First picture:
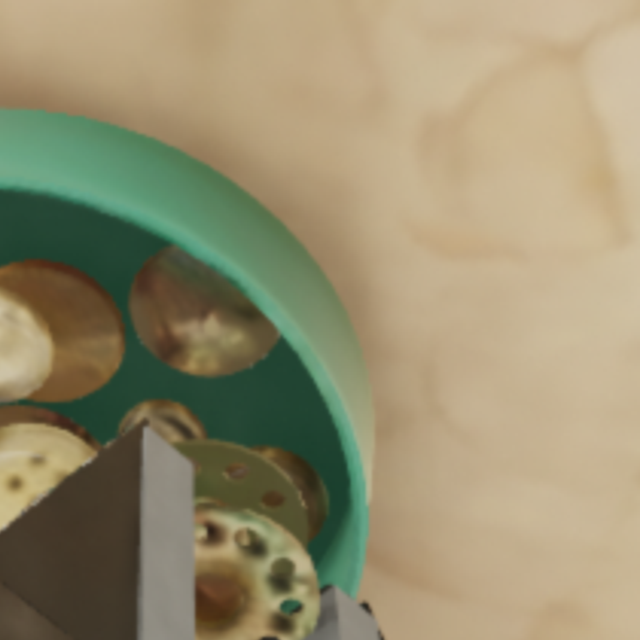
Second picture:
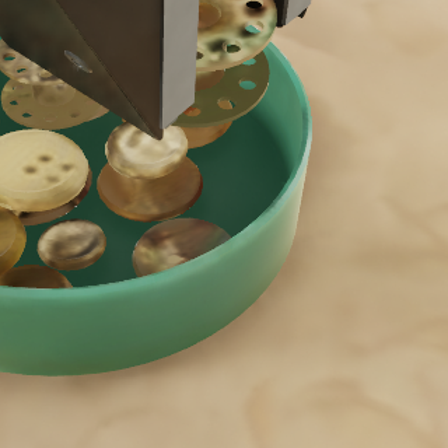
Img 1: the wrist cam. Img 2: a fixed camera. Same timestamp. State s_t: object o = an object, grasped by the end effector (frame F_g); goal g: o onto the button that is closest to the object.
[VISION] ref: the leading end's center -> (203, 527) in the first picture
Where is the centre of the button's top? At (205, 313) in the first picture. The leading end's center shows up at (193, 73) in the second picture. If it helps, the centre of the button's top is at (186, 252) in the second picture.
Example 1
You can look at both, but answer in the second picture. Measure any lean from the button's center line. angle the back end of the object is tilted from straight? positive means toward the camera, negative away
+8°
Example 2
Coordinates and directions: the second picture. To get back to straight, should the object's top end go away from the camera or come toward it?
Away
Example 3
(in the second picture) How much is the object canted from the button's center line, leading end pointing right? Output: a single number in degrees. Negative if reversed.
-1
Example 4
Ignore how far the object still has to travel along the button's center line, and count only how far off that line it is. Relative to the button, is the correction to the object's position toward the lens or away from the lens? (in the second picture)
Away from the lens
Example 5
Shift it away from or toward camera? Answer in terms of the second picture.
Away
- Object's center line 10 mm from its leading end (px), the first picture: (205, 592)
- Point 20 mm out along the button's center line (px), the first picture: (182, 409)
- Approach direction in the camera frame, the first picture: [0.10, -0.43, 0.90]
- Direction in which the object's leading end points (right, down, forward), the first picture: [-0.03, -0.44, 0.90]
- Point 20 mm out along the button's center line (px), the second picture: (188, 161)
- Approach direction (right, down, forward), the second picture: [-0.03, 0.77, 0.63]
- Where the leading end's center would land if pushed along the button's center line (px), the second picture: (188, 274)
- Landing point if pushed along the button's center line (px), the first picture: (246, 317)
